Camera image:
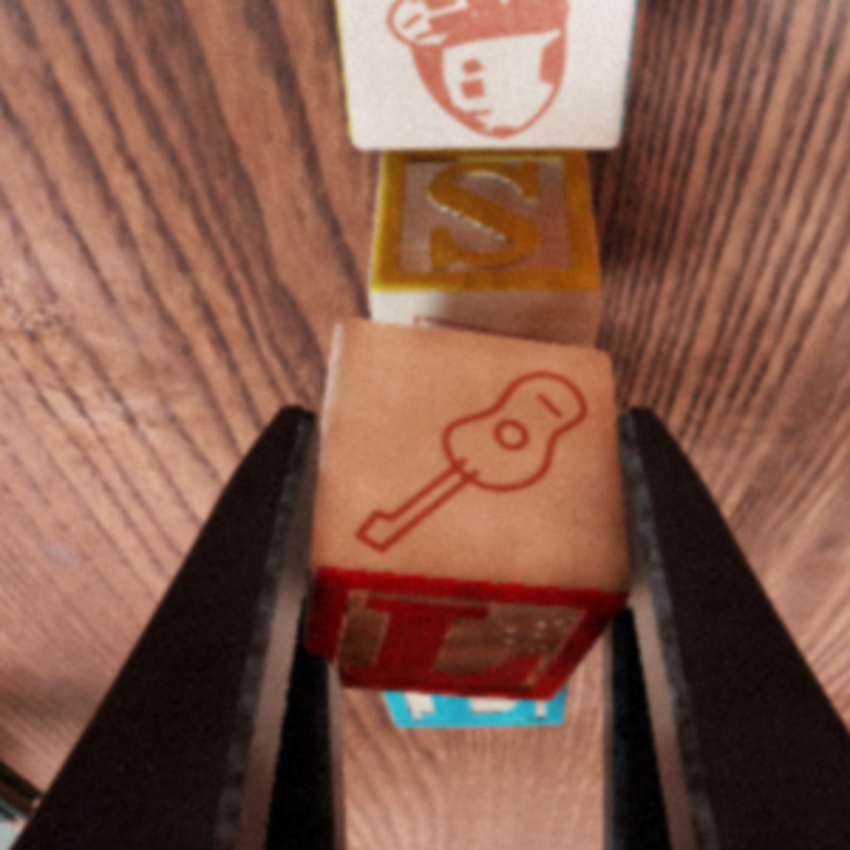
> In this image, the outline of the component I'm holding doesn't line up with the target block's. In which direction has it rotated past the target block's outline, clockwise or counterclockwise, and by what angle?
Clockwise, 12°.
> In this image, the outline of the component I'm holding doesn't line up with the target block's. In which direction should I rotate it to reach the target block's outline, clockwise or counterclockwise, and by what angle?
Counterclockwise, 12°.
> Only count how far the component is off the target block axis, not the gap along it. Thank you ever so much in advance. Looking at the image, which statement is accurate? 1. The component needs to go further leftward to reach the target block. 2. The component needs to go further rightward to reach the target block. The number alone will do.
2
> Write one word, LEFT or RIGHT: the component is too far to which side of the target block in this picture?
LEFT
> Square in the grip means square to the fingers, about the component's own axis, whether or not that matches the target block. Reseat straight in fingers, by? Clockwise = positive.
-12°
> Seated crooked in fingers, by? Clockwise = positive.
+12°
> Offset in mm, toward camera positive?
12.9 mm
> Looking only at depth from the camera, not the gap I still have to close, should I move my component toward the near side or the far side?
Toward the far side.
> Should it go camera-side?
No.
